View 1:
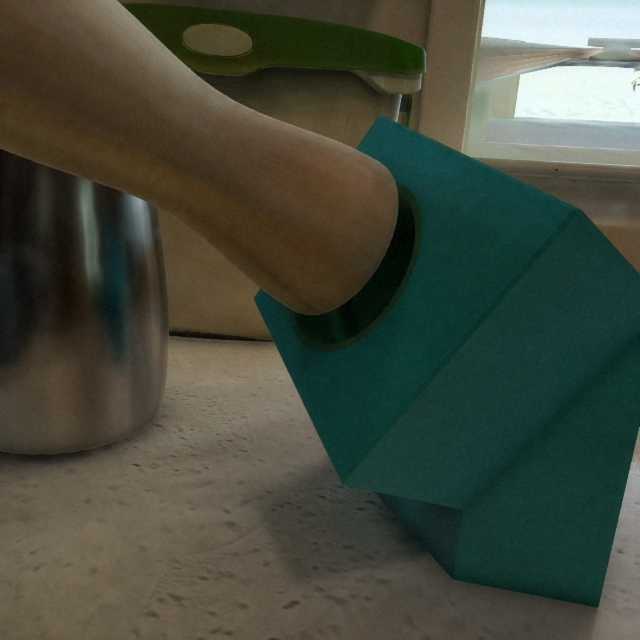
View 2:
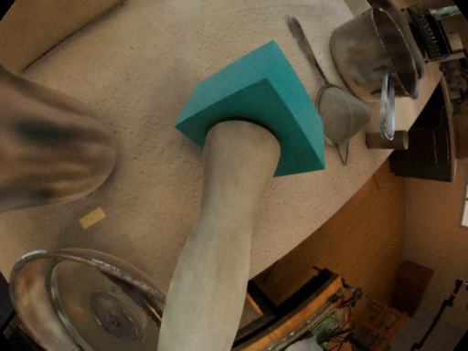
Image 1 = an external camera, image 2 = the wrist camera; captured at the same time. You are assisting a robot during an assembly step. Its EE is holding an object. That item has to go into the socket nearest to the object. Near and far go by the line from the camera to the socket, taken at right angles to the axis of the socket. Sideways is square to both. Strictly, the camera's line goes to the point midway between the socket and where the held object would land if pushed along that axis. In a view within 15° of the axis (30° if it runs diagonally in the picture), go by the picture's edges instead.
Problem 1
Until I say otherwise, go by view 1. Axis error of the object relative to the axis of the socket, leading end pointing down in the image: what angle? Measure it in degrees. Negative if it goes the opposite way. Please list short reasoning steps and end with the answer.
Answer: Leading end at (340,241)
50 mm back along its center line: (172,141)
If it were straight, that would be at (173,139)
The difference has a component of 2.4 px down in the image
At about 4.74 px/mm, that's 2.4 / 4.74 = 0.5 mm
Its tail end leans asin(0.5 / 50) = 1° that way, so its leading end points up in the image
So: -1
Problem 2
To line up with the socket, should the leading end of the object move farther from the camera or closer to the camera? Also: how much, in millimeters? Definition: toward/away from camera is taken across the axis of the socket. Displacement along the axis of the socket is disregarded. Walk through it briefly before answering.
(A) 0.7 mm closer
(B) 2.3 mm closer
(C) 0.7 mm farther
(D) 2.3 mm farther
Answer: View 1: leading end at (340,241), socket at (347,263)
View 2: leading end at (243,143), socket at (243,142)
Let g be the gap along the axis, d the offset away from view 1's camera, and s the offset downward in view 1
s ≈ -4.3 mm
In view 1 it looks 4.6 mm out along the axis: 0.82 g + 0.57 d + 0.01 s = 4.6
In view 2 it looks 0.4 mm out along the axis: 0.81 g - 0.33 d + 0.49 s = 0.4
Solving: g = 4.0 mm, d = 2.3 mm
So: B
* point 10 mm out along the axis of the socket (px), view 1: (320,248)
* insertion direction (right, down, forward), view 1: [0.74, 0.34, 0.57]
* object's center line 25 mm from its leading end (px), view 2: (234,179)
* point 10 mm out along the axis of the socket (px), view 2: (240,155)
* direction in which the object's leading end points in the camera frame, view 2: [0.22, -0.87, 0.43]
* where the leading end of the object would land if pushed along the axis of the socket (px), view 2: (245,138)
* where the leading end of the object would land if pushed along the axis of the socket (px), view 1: (351,248)
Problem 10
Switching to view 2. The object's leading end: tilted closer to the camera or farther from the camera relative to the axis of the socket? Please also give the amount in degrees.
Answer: 1° closer
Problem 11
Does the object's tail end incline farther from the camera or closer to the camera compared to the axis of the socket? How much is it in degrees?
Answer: 1° farther
